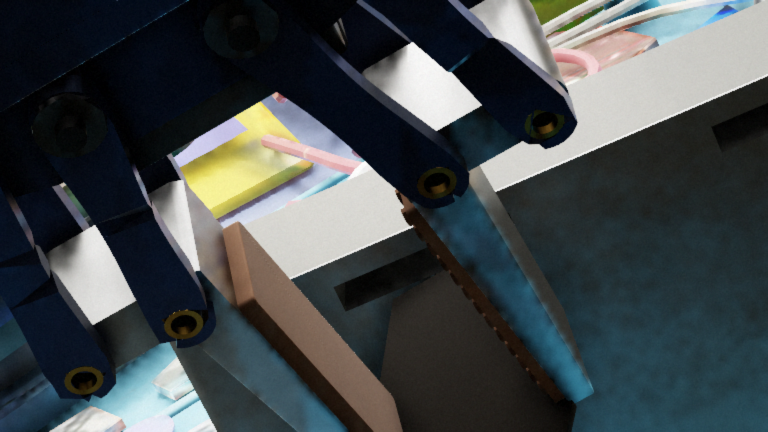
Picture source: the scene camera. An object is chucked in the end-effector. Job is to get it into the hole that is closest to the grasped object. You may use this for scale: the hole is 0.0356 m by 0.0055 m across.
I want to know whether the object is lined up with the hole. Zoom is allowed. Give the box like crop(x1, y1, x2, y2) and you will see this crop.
crop(200, 102, 530, 432)
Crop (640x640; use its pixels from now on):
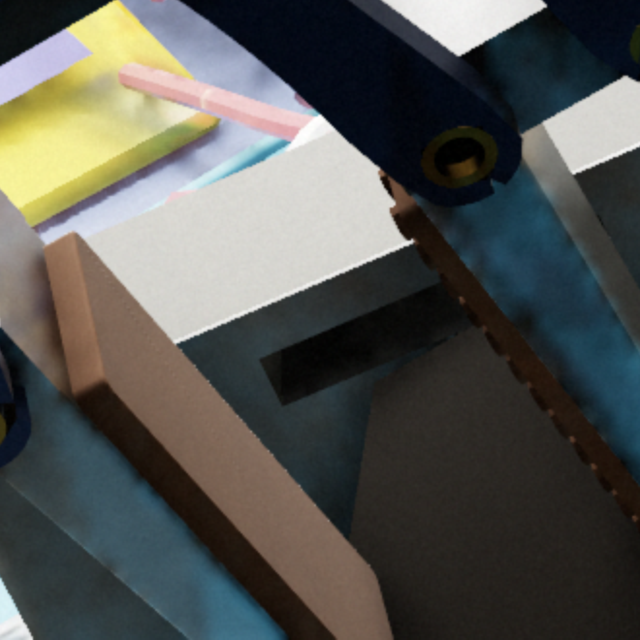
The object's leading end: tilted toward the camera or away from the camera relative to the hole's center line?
toward
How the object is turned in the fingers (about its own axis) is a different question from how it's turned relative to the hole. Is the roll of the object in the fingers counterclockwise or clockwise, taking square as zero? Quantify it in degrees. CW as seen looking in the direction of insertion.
counterclockwise, 1.0 deg
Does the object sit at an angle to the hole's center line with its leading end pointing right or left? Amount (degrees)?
left, 7.8 deg
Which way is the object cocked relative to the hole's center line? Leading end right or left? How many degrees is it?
left, 7.8 deg
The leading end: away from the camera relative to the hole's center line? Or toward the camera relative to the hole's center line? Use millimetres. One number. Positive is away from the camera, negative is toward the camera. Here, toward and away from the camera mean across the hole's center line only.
2
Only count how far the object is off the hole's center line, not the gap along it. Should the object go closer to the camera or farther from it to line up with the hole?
Closer
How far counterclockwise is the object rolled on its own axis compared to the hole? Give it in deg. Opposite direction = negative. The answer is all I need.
8.6
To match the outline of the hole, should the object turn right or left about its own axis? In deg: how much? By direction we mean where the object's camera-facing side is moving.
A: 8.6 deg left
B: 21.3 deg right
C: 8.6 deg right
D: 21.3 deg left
C
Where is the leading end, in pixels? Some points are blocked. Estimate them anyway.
(450, 346)
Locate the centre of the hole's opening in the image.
(439, 311)
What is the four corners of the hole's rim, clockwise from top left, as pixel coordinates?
(258, 359), (598, 214), (621, 263), (282, 406)
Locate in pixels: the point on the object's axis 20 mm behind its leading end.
(497, 490)
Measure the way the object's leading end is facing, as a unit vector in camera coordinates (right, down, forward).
[-0.20, -0.64, 0.74]
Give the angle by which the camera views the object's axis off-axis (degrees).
44.2 deg
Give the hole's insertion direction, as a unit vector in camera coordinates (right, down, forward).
[-0.03, -0.36, 0.93]
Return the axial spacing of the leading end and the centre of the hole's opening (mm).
5 mm
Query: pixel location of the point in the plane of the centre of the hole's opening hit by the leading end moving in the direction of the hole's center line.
(447, 327)
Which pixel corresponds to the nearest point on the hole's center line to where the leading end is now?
(441, 329)
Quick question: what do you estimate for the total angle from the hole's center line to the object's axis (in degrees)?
21.9 deg
